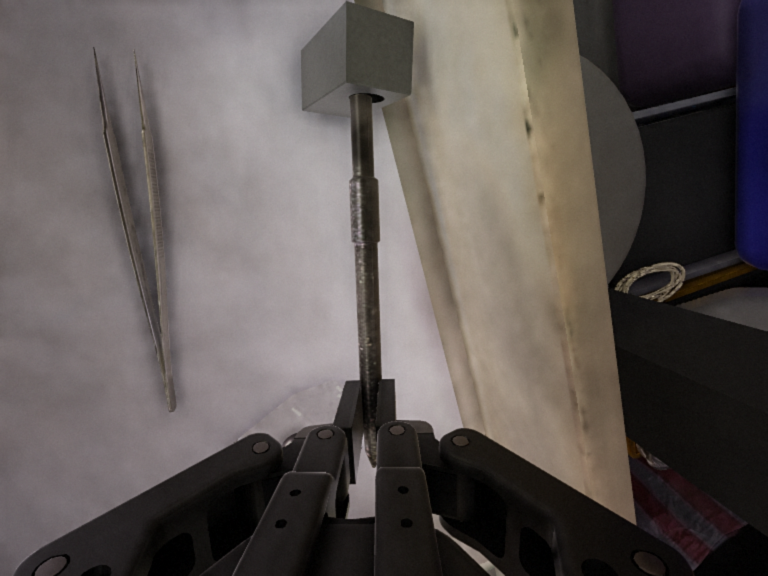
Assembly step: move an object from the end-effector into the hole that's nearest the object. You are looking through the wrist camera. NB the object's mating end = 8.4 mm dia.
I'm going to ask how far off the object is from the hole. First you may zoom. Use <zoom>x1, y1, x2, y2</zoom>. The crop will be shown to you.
<zoom>290, 60, 430, 200</zoom>
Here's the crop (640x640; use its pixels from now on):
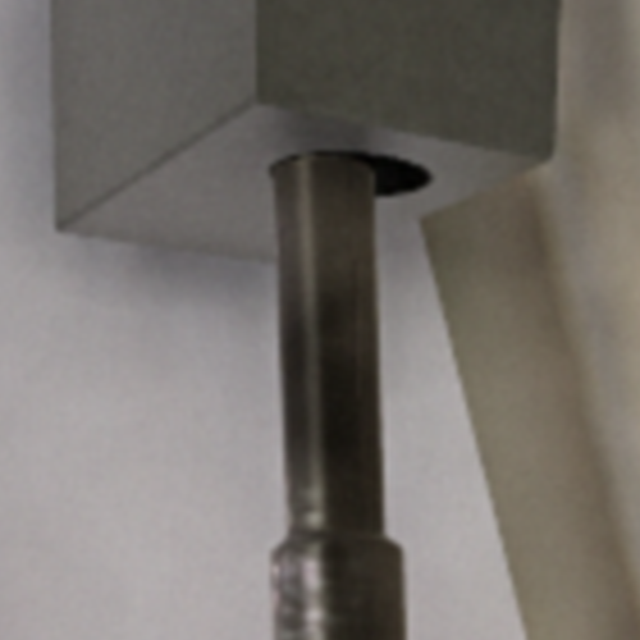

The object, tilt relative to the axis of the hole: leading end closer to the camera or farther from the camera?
farther

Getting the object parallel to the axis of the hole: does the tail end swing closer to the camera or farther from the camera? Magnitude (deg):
farther, 4 deg

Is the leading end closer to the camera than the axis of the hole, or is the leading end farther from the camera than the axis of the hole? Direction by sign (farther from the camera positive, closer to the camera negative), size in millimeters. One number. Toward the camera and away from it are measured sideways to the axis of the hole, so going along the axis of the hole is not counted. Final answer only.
-6.4

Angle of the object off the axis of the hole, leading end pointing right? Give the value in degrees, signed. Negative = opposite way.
-3

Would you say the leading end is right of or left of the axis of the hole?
left

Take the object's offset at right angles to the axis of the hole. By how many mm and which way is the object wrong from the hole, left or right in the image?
2.3 mm left
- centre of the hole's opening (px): (350, 175)
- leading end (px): (323, 172)
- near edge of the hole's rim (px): (351, 151)
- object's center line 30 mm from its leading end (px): (336, 550)
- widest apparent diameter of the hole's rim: 165 px
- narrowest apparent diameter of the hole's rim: 45 px
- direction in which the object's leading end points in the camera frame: [-0.03, -0.99, -0.14]
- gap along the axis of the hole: 1.5 mm
